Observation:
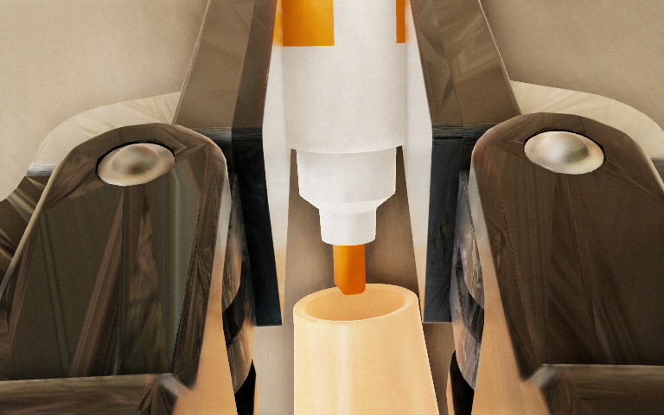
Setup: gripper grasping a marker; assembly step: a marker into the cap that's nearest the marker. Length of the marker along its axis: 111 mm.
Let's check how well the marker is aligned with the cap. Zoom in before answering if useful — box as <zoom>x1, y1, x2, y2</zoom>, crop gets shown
<zoom>160, 20, 500, 360</zoom>
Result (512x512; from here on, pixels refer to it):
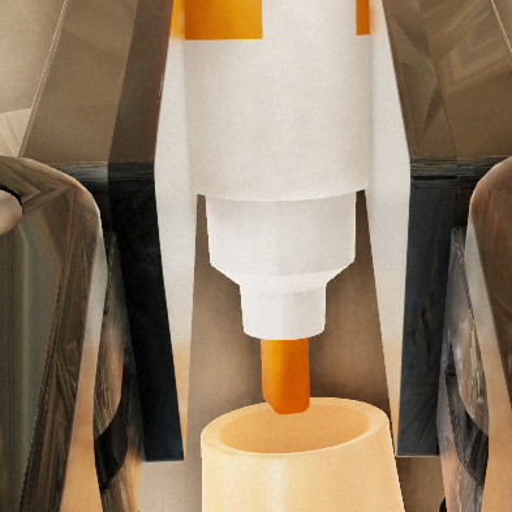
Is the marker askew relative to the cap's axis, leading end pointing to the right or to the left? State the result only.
left
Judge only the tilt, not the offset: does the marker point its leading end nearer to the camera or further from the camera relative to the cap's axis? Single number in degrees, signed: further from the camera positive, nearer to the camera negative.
3
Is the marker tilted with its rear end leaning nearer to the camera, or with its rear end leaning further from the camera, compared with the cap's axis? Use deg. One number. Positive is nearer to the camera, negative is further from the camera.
3
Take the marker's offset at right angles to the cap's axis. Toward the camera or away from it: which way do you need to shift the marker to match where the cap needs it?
Toward
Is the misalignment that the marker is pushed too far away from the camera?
Yes
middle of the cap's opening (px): (294, 424)
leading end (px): (286, 407)
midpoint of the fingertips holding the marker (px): (277, 37)
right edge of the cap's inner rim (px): (371, 417)
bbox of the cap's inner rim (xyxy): [217, 401, 370, 450]
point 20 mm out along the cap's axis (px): (271, 185)
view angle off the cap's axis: 72°
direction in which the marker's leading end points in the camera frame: [0.03, 0.97, 0.23]
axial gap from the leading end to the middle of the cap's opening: 0.7 mm
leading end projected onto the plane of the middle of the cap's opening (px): (286, 414)
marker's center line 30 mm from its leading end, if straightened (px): (251, 52)
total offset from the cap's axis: 3.1 mm
